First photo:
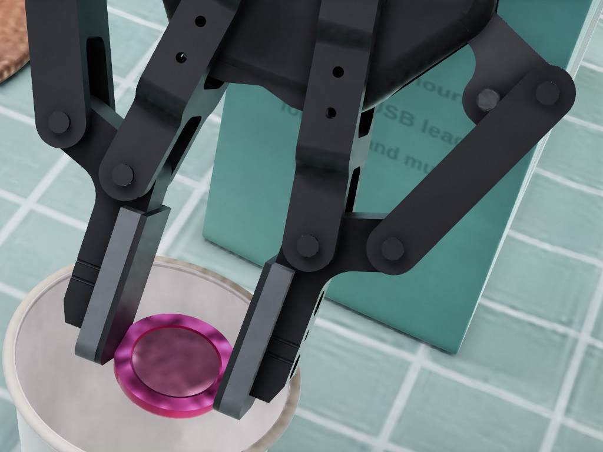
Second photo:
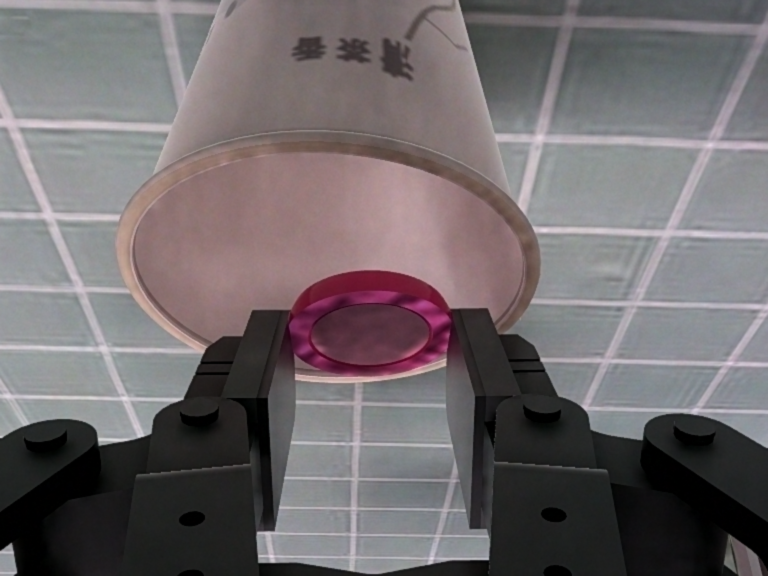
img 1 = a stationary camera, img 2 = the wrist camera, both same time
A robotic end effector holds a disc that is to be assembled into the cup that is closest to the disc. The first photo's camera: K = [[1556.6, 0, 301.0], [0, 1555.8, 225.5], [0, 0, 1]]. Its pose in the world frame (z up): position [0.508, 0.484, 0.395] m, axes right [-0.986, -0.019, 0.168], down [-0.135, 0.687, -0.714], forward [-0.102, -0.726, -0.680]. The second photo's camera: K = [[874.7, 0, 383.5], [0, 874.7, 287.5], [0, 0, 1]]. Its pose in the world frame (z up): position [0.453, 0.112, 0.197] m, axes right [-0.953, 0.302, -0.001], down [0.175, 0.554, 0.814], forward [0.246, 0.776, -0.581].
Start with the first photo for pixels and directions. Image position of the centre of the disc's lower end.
(173, 376)
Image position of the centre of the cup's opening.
(155, 356)
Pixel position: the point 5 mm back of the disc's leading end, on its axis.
(175, 363)
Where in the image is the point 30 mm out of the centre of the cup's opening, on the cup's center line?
(168, 271)
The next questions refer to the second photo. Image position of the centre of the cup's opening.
(331, 282)
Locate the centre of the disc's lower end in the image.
(370, 309)
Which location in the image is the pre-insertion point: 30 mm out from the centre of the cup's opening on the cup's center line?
(324, 437)
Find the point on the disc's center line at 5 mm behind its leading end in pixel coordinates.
(370, 332)
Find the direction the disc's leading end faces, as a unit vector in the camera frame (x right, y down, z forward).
[-0.02, -0.82, 0.57]
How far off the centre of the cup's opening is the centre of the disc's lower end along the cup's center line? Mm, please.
1.8 mm
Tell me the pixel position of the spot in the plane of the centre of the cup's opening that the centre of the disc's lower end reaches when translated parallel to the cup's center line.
(370, 300)
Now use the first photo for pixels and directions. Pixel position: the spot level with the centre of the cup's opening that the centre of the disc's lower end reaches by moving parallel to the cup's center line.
(172, 381)
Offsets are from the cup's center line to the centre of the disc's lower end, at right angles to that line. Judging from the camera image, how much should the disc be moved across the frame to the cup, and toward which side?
5.2 mm toward the left
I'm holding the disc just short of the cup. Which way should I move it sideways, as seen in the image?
Left.
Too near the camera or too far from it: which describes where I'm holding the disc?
Too near the camera.
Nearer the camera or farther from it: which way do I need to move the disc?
Farther from it.
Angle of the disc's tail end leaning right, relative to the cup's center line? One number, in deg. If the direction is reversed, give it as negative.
1
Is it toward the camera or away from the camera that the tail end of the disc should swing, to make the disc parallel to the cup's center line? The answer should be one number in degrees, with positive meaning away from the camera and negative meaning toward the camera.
1
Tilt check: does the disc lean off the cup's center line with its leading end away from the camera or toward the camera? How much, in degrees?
away, 1°
